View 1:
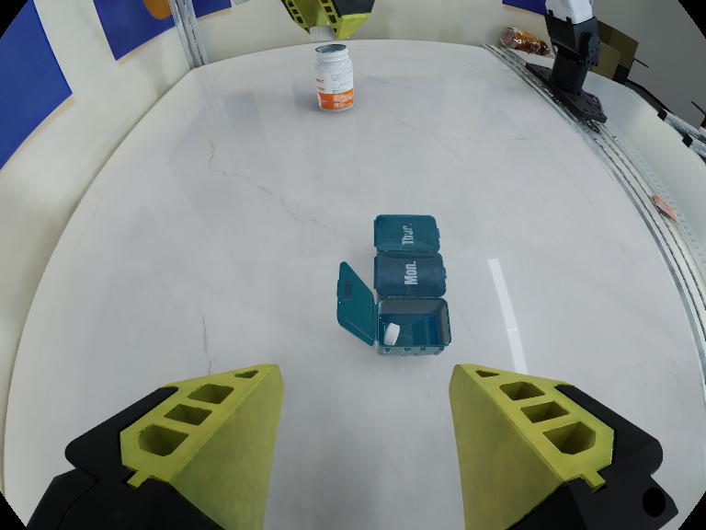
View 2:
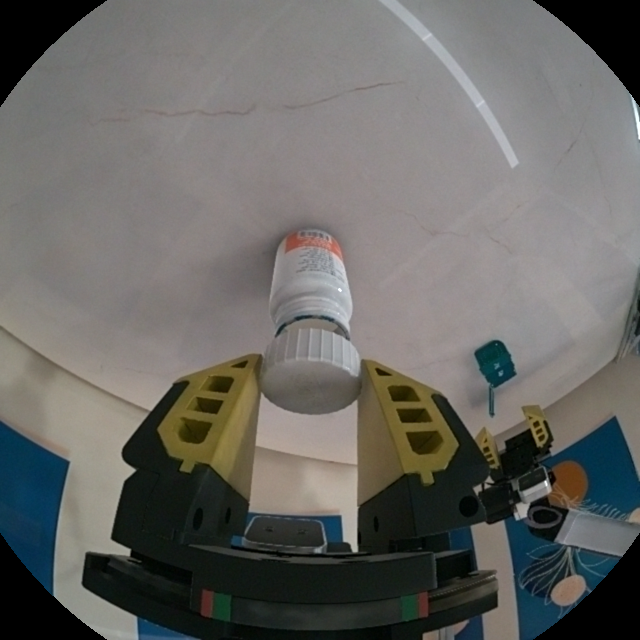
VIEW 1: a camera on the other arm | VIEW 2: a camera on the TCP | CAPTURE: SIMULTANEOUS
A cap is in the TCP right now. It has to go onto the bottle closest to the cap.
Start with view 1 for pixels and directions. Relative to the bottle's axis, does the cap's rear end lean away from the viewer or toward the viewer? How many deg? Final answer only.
away, 6°
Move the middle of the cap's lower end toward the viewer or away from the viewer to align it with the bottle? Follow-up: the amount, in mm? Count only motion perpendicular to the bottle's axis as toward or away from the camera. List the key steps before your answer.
View 1: leading end at [330, 38], bottle at [331, 47]
View 2: leading end at [311, 362], bottle at [312, 342]
Let g be the gap along the axis, d the offset away from view 1's camera, and s the offset to the right in view 1
s ≈ -0.1 mm
In view 1 it looks 11.5 mm out along the axis: 0.97 g + 0.25 d = 11.5
In view 2 it looks -0.6 mm across the axis (right is positive): -0.78 d + 0.63 s = -0.6
Solving: g = 11.7 mm, d = 0.7 mm
=> toward, 0.7 mm
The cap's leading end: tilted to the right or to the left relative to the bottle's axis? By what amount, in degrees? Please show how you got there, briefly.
Leading end at [330, 38]
10 mm back along its center line: [329, 30]
If it were straight, that would be at [329, 30]
The difference has a component of 0.0 px to the right
At about 0.93 px/mm, that's 0.0 / 0.93 = 0.0 mm
Its rear end leans asin(0.0 / 10) = 0° that way
=> 0°
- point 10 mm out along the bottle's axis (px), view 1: [330, 39]
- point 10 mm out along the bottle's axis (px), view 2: [312, 360]
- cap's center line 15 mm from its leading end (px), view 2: [309, 391]
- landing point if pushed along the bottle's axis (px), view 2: [310, 342]
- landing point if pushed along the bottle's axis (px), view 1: [331, 47]
